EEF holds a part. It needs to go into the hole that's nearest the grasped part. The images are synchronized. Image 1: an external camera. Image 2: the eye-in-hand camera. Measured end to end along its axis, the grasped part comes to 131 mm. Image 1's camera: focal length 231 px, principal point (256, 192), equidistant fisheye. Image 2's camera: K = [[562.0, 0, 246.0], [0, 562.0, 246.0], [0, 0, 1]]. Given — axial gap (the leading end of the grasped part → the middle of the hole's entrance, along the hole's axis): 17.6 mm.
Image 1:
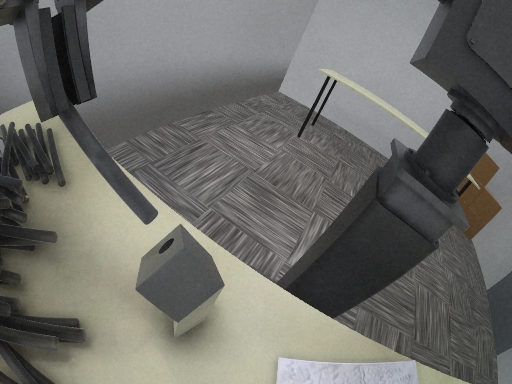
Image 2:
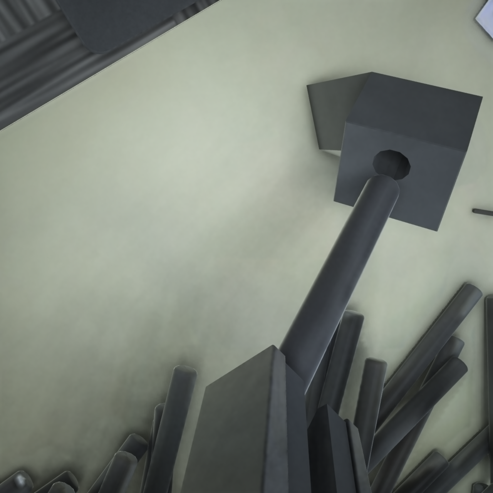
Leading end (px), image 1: (153, 219)
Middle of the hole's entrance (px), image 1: (166, 245)
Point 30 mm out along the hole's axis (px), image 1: (132, 209)
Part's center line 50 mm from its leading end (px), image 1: (97, 155)
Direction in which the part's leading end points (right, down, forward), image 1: [0.60, 0.74, 0.30]
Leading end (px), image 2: (384, 185)
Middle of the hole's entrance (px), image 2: (391, 165)
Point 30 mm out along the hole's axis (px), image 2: (367, 222)
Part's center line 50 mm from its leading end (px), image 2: (326, 300)
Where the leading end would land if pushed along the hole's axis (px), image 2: (397, 153)
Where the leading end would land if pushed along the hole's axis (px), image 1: (173, 240)
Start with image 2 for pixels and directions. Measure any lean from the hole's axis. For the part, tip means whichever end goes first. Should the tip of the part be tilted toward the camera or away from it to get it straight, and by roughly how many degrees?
Away from the camera, 2°
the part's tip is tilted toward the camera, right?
yes
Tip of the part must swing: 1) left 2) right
1
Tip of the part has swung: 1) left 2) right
2
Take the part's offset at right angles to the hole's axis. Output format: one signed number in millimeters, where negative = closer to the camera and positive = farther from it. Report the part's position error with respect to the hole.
-6
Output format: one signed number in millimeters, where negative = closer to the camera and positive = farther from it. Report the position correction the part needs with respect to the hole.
6
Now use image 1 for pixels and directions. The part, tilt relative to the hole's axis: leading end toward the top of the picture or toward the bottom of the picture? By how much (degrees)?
Up, 1 degree
